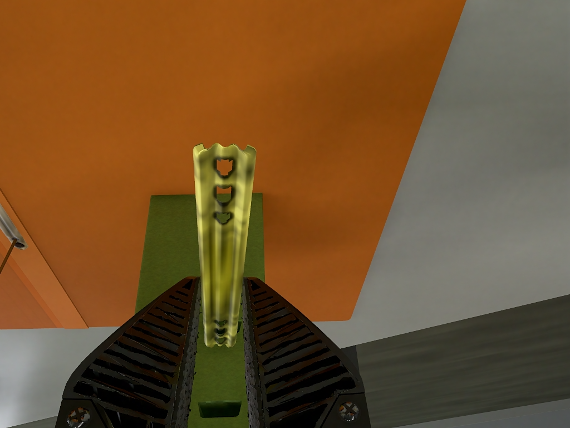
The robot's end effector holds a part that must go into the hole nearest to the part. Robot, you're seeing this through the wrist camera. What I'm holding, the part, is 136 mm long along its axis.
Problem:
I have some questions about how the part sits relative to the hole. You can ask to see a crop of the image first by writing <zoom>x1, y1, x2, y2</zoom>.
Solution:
<zoom>140, 290, 270, 420</zoom>
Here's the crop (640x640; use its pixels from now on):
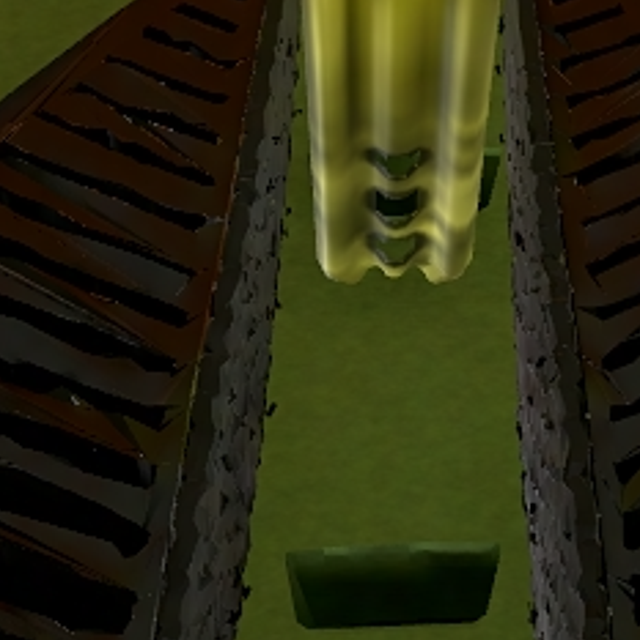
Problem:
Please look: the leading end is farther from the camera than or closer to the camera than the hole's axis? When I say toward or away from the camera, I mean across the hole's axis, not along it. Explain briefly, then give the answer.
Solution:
Leading end at (394, 273), hole at (403, 181)
Gap along the axis ≈ 8.7 mm
Pushed straight in, it lands at (402, 309)
Its miss has a component of 124.5 px closer to the camera
Scale that way ≈ 10.11 px/mm
Offset = 124.5 / 10.11 = 12.3 mm
So: Closer
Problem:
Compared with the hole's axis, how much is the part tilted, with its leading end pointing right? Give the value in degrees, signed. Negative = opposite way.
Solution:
-4
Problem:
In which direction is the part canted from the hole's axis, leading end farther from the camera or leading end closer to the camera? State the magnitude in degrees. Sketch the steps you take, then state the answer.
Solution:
If it were straight, the part would be seen about 22° from end-on
It's seen about 17° from end-on
Its rear end leans 22 - 17 = 5° closer to the camera, so its leading end points farther from the camera
So: 5° farther
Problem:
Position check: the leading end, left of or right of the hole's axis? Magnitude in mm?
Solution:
2.4 mm left
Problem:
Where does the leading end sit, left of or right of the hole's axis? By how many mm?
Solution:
2.4 mm left
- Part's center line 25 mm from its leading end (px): (396, 178)
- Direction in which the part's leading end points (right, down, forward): [-0.12, 0.53, 0.84]
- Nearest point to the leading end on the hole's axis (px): (396, 142)
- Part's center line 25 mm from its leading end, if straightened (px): (369, 155)
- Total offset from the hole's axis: 12.5 mm
